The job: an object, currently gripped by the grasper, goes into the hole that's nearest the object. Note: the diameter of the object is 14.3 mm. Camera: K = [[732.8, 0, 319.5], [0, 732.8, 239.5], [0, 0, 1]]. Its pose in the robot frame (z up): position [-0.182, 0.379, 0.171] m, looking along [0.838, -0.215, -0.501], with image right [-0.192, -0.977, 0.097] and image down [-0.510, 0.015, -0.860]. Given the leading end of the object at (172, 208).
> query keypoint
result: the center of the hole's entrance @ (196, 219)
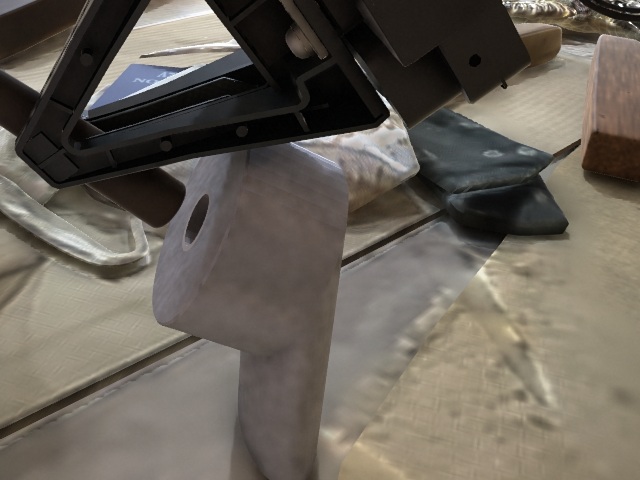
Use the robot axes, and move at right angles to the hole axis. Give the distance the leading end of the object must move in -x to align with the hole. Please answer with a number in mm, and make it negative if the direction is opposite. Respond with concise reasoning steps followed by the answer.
Move down in the image ≈ 0.6 mm, along [-0.43, 0.38, -0.82]
Move away from the camera ≈ 4.1 mm, along [0.90, 0.18, -0.39]
x: 0.6 × -0.43 + 4.1 × 0.9 = 3.4 mm
So: -3.4
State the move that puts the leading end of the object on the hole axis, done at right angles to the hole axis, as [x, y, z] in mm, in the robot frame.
[3.4, 1.0, -2.1]
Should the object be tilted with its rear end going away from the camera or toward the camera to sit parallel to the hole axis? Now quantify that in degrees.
Away, 6 degrees
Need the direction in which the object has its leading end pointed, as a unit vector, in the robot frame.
[0.00, -0.80, -0.60]
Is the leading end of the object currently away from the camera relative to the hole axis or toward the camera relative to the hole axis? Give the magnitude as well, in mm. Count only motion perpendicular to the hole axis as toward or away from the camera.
Toward, 4.1 mm
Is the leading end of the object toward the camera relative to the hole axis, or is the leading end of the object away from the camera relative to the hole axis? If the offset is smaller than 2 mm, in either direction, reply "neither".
Toward
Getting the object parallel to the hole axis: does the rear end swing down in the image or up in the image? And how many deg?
Down, 11 degrees
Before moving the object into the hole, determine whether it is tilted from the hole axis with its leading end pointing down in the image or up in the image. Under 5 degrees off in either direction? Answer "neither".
Down
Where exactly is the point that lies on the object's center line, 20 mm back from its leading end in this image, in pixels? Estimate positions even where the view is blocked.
(107, 166)
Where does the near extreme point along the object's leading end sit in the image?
(180, 211)
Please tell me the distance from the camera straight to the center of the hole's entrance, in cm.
20.4 cm
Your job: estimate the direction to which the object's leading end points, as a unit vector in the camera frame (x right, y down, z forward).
[0.72, 0.51, 0.48]
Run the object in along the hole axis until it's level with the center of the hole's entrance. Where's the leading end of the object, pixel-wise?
(201, 219)
